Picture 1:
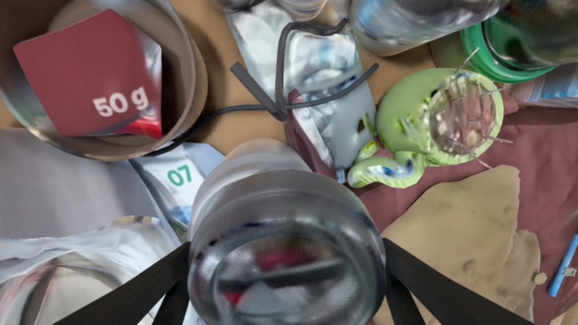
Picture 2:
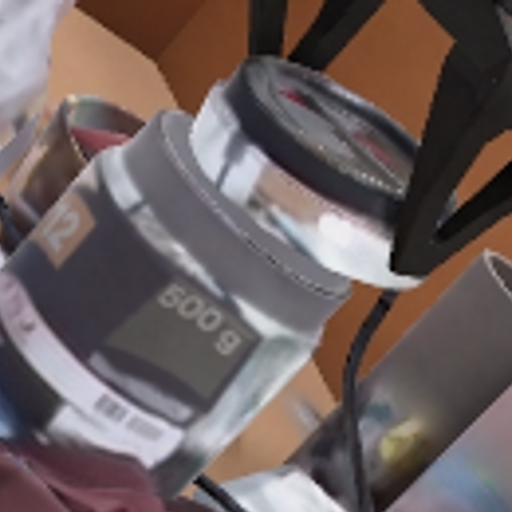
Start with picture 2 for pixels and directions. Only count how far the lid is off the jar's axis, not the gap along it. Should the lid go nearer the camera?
No
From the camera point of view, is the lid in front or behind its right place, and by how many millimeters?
In front, 5.3 mm
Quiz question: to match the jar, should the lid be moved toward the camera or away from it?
Away from it
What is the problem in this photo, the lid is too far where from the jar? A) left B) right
B
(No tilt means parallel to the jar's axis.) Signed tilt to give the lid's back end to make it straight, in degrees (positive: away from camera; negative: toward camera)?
+6.0°
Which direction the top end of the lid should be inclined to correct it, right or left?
It should be inclined to the right.
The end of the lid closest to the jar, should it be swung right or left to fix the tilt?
It should be swung left.
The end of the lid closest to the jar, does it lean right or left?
It leans right.
